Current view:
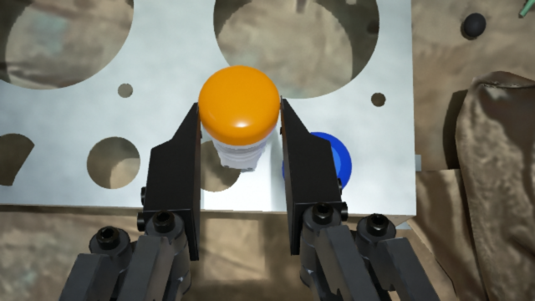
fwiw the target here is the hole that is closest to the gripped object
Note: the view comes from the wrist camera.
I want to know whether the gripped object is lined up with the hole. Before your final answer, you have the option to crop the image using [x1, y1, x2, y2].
[140, 60, 310, 230]
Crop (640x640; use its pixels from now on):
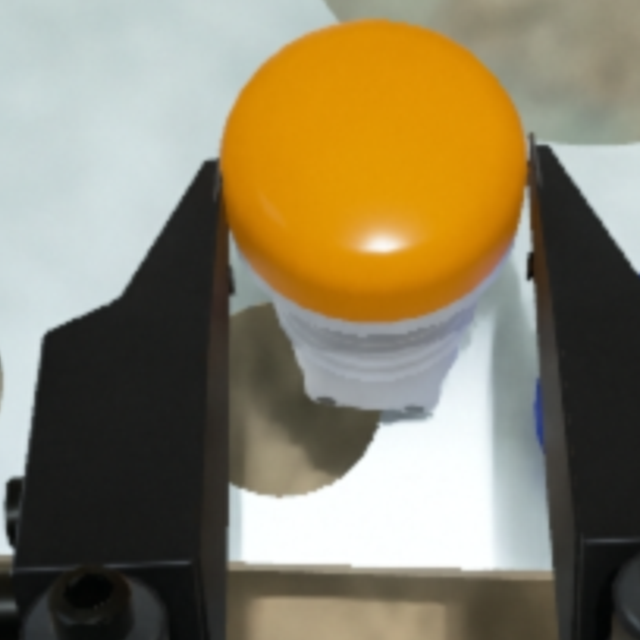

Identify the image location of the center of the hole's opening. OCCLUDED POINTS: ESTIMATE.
(282, 398)

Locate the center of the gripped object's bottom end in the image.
(377, 364)

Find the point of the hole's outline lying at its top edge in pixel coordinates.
(284, 299)

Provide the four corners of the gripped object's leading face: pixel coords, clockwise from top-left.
(319, 309), (446, 322), (435, 420), (306, 407)

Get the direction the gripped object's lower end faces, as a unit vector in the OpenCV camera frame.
[-0.04, 0.40, 0.91]

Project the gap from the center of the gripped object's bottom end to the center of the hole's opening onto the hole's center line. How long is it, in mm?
Hard to tell from nearly end-on: probably 0 to 8 mm. A side view would help.

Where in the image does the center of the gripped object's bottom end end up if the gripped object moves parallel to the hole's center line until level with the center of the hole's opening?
(377, 370)

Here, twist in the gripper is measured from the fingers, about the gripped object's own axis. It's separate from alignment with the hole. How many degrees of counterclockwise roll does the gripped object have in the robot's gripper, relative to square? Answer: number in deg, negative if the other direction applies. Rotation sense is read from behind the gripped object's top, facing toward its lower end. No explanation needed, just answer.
-8

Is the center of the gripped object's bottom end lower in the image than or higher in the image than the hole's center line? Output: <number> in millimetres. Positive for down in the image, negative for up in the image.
-3

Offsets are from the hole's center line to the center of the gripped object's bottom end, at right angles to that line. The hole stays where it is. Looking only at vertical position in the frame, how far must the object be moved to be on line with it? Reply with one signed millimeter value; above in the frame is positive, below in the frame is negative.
-3 mm

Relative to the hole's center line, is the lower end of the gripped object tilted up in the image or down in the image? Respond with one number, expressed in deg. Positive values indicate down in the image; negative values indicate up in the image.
12

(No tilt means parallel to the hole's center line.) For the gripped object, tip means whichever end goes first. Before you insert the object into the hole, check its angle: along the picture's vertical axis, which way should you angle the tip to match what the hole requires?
Up
